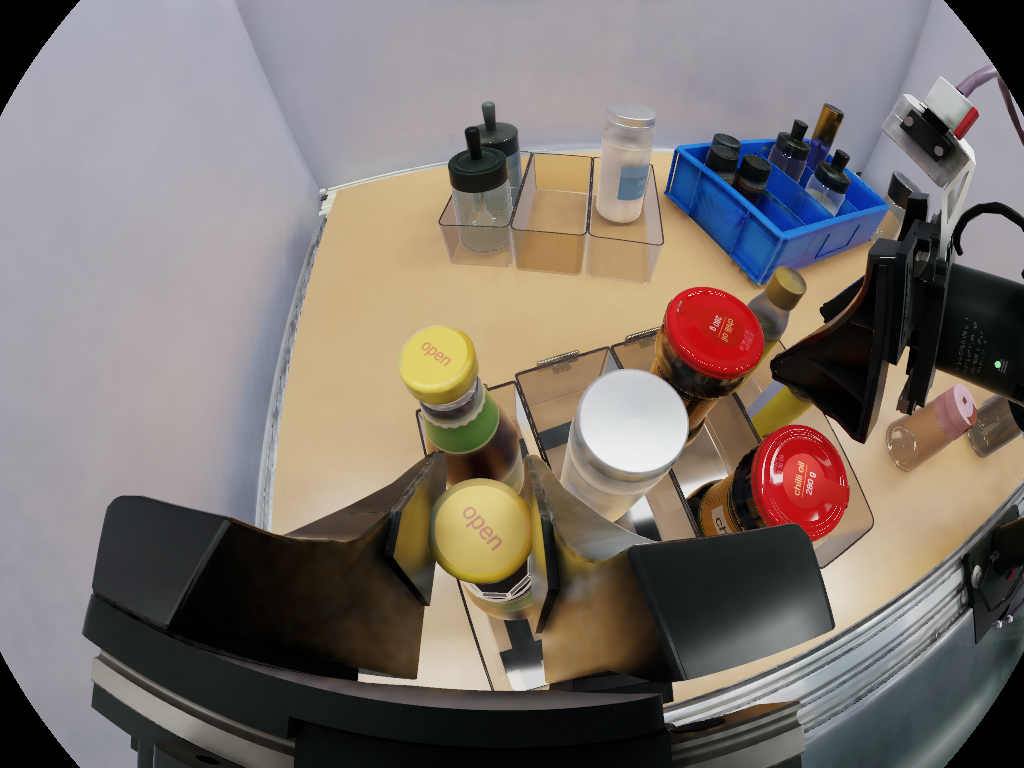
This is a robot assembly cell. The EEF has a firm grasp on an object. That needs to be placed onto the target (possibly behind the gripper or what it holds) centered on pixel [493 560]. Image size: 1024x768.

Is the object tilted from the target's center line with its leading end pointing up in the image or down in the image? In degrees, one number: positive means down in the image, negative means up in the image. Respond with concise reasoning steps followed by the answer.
Leading end at (481, 535)
10 mm back along its center line: (480, 530)
If it were straight, that would be at (477, 530)
The difference has a component of 0.4 px up in the image
At about 3.22 px/mm, that's 0.4 / 3.22 = 0.1 mm
Its back end leans asin(0.1 / 10) = 1° that way, so its leading end points down in the image
So: 1
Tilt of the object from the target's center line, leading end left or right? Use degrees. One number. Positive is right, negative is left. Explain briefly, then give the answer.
Leading end at (481, 535)
10 mm back along its center line: (480, 530)
If it were straight, that would be at (477, 530)
The difference has a component of 2.9 px right
At about 3.29 px/mm, that's 2.9 / 3.29 = 0.9 mm
Its back end leans asin(0.9 / 10) = 5° that way, so its leading end points left
So: -5
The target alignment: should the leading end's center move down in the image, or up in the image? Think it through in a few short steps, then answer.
Leading end at (481, 535), target at (493, 560)
Gap along the axis ≈ 2.3 mm
Pushed straight on, it lands at (482, 535)
Its miss has a component of 24.2 px up in the image
Scale that way ≈ 2.96 px/mm
Offset = 24.2 / 2.96 = 8.2 mm
So: down
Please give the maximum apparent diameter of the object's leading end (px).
101
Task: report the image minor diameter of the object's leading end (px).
97
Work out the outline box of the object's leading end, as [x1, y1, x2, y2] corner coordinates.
[431, 487, 532, 584]
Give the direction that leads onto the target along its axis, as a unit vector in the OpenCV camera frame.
[0.06, 0.48, 0.87]
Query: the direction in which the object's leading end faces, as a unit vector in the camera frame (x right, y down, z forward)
[-0.03, 0.49, 0.87]
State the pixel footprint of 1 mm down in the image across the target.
3.0
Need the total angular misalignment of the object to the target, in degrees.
5
